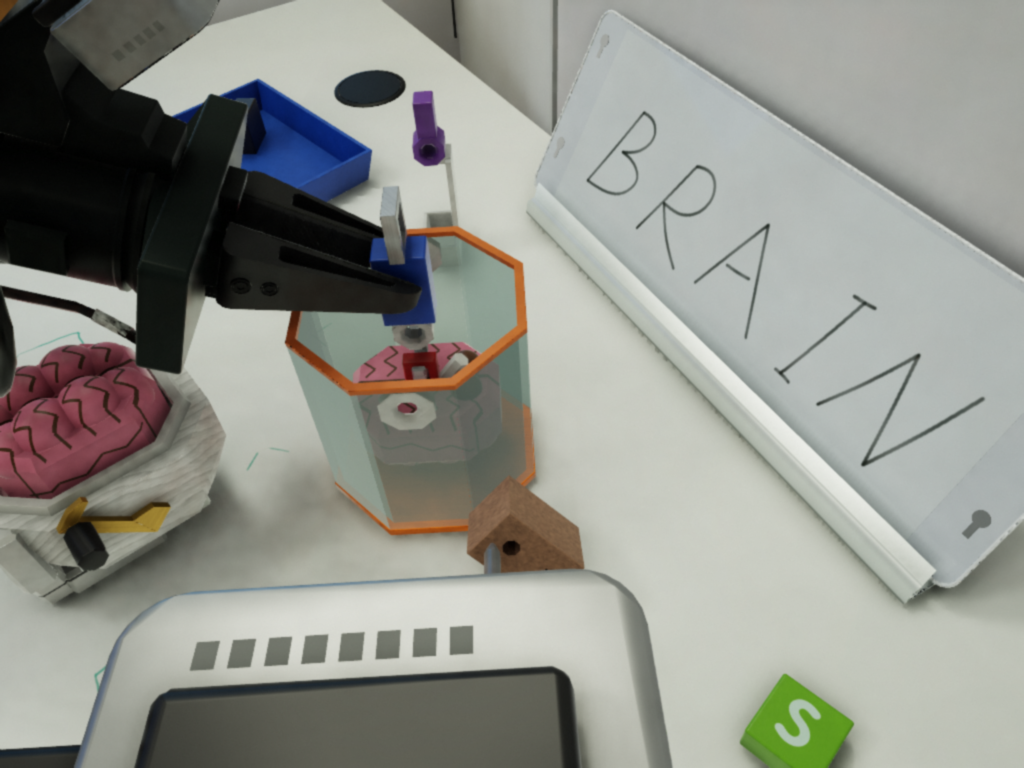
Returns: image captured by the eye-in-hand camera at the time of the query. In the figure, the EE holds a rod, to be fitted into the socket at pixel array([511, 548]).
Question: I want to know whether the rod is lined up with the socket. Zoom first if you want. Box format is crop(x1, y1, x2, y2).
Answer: crop(450, 490, 550, 590)
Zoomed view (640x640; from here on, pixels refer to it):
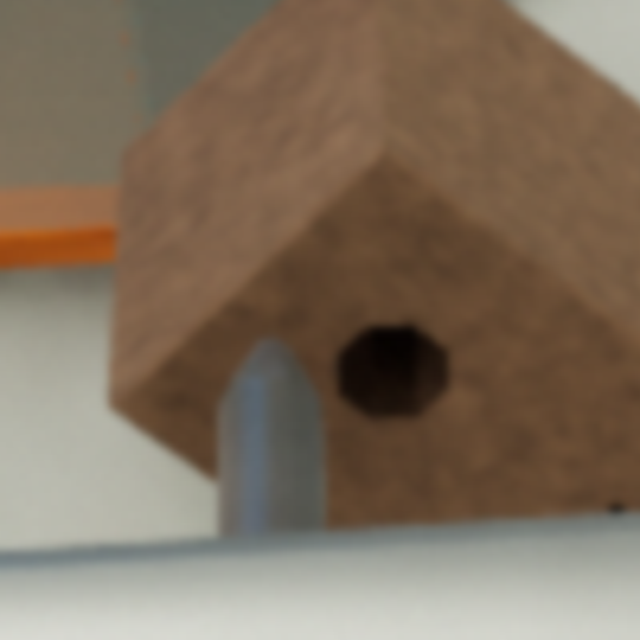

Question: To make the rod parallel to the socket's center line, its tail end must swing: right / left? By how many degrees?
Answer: left, 0.6°

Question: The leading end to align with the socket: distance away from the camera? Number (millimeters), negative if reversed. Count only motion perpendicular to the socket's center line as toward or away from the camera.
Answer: 8

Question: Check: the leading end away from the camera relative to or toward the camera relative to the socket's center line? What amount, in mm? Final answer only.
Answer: toward, 8 mm
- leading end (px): (270, 350)
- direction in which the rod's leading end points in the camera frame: [-0.03, -0.39, 0.92]
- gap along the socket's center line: 9 mm
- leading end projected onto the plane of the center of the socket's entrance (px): (271, 266)
